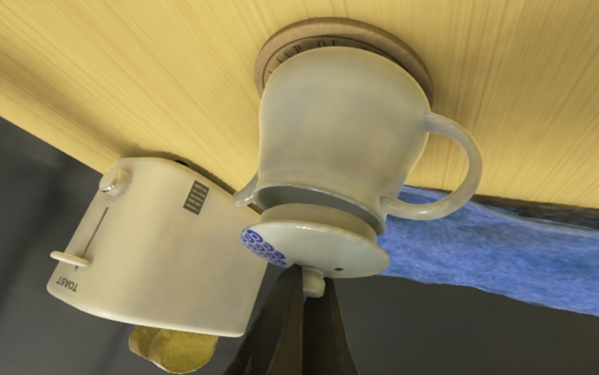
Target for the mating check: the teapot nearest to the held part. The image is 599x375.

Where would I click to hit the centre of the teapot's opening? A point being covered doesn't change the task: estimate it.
[316, 215]

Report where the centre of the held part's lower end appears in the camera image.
[317, 229]

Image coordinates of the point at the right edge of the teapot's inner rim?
[379, 233]

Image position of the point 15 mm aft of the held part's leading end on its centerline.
[311, 262]

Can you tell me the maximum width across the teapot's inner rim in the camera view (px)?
128

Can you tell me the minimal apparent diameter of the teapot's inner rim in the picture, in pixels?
39

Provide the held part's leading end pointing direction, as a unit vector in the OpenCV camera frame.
[0.18, -0.86, 0.48]

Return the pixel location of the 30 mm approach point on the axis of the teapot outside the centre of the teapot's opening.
[298, 281]

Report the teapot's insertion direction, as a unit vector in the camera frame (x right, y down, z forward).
[0.27, -0.89, 0.36]

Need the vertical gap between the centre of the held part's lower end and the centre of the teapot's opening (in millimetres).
6.6

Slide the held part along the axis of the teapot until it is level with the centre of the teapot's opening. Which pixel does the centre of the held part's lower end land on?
[320, 215]

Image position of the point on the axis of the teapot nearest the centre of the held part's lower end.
[312, 229]

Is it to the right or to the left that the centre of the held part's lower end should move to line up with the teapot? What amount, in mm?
1.9 mm left

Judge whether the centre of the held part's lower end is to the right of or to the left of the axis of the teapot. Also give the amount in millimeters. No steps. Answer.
1.9 mm right

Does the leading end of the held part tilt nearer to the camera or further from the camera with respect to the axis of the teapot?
Further

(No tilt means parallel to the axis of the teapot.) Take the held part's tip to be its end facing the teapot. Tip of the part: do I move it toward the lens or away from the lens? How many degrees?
Toward the lens, 6.9°

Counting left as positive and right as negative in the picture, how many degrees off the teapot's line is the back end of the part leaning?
-5.1°

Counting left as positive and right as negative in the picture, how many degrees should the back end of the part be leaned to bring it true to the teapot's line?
5.1°
